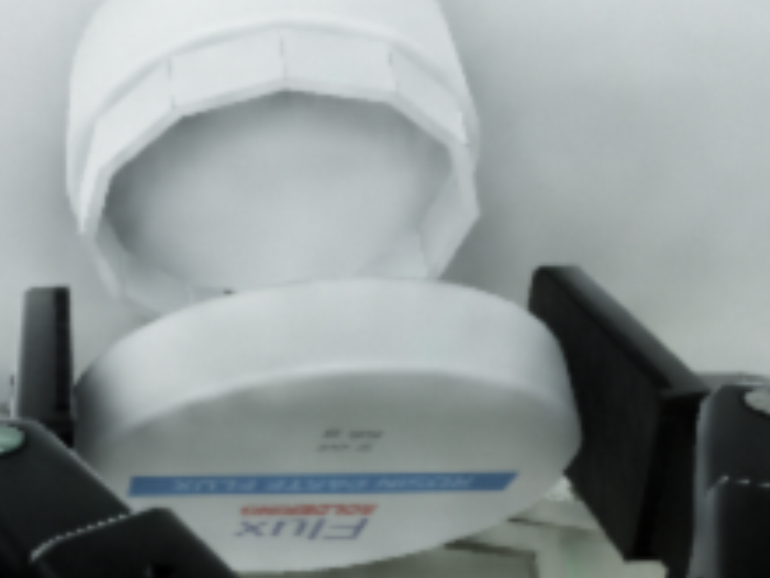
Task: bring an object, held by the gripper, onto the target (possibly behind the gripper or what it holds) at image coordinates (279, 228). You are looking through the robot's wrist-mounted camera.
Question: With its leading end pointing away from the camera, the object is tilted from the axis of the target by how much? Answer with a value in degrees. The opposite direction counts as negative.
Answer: -7
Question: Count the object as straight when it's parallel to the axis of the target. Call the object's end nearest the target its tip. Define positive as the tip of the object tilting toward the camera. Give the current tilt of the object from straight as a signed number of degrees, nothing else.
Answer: 7
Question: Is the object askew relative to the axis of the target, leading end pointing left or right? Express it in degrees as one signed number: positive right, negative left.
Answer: 0
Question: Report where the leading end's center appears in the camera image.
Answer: [308, 401]
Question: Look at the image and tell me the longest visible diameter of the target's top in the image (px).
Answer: 396
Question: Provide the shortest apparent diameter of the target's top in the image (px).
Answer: 259
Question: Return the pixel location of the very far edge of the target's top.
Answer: [295, 341]
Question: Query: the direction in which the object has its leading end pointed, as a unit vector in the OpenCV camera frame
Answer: [-0.06, -0.86, 0.50]
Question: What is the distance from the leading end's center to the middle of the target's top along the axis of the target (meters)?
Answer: 0.029
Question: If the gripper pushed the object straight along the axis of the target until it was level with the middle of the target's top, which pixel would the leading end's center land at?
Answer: [284, 230]
